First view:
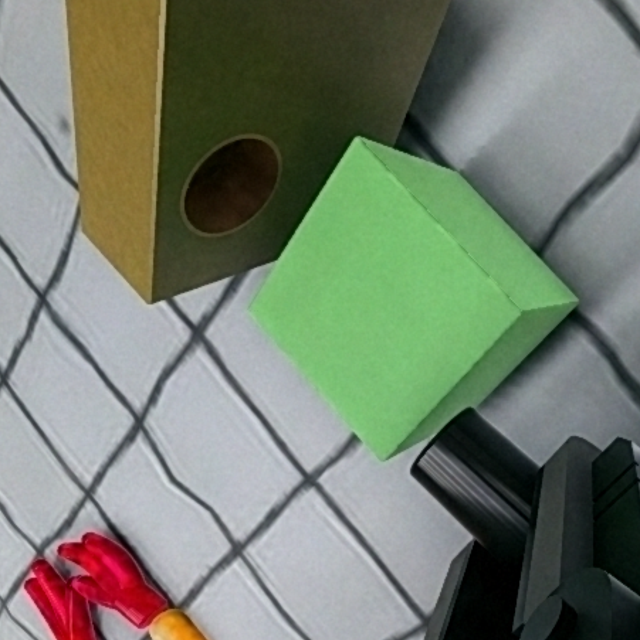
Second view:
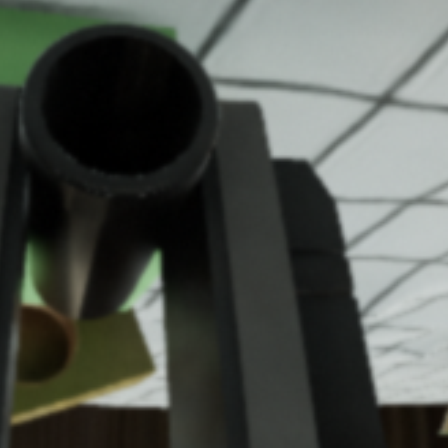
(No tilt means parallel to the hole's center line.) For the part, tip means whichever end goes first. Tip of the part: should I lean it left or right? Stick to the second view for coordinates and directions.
Left.

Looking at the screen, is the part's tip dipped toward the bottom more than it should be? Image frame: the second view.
Yes

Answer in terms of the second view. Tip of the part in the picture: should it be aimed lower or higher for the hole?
higher

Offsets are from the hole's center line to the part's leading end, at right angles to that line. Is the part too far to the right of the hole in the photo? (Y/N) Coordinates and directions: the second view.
Y

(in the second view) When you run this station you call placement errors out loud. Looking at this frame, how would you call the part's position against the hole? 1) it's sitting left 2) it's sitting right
2
